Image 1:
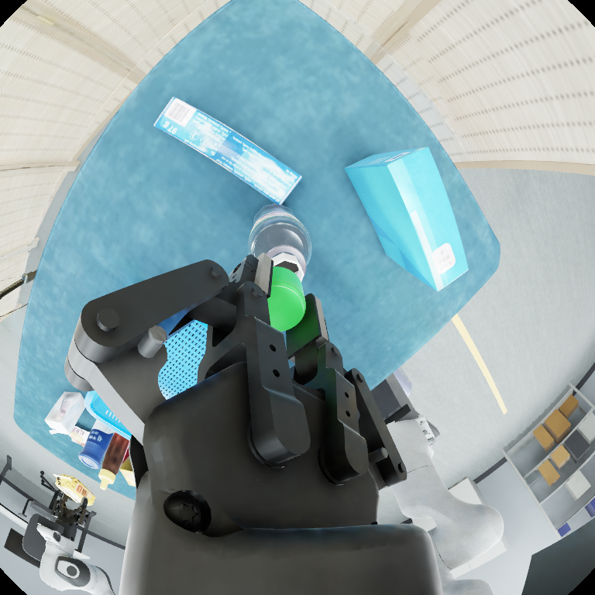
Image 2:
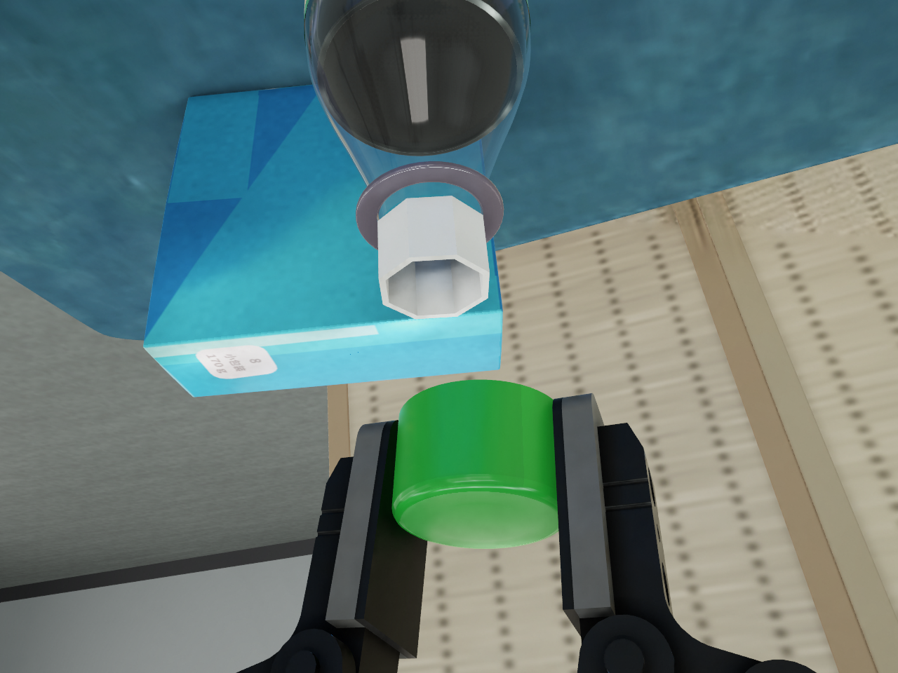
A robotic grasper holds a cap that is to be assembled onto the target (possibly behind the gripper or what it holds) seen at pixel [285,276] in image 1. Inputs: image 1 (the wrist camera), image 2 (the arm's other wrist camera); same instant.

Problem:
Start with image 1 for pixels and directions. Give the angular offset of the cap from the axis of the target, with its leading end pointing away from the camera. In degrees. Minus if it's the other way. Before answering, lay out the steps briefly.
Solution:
Leading end at (275, 291)
10 mm back along its center line: (276, 300)
If it were straight, that would be at (276, 298)
The difference has a component of 1.9 px away from the camera
At about 1.7 px/mm, that's 1.9 / 1.7 = 1.1 mm
Its back end leans asin(1.1 / 10) = 6° that way, so its leading end points towards the camera
=> -6
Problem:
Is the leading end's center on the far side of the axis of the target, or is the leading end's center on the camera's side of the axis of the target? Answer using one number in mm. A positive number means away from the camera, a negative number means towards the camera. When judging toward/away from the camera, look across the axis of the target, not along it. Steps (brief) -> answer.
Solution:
Image 1: leading end at (275, 291), target at (285, 276)
Image 2: leading end at (481, 422), target at (434, 288)
Let g be the gap along the axis, d the offset away from image 1's camera, and s the offset to the right in image 1
s ≈ -7.7 mm
In image 1 it looks 7.2 mm out along the axis: 0.34 g + 0.94 d + 0.06 s = 7.2
In image 2 it looks 25.3 mm out along the axis: 0.82 g - 0.19 d + 0.53 s = 25.3
Solving: g = 34.8 mm, d = -4.4 mm
=> -4.4
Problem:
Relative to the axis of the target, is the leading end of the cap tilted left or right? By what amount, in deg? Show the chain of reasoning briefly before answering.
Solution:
Leading end at (275, 291)
10 mm back along its center line: (276, 300)
If it were straight, that would be at (276, 298)
The difference has a component of 0.7 px left
At about 1.86 px/mm, that's 0.7 / 1.86 = 0.4 mm
Its back end leans asin(0.4 / 10) = 2° that way, so its leading end points right
=> Right, 2°
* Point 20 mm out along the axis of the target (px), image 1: (288, 286)
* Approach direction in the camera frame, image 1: [-0.11, -0.41, 0.91]
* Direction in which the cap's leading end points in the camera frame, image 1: [-0.08, -0.51, 0.86]
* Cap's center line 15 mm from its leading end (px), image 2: (481, 499)
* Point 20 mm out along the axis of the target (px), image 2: (440, 369)
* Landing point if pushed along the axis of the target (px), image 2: (466, 271)
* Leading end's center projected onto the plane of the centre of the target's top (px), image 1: (273, 271)
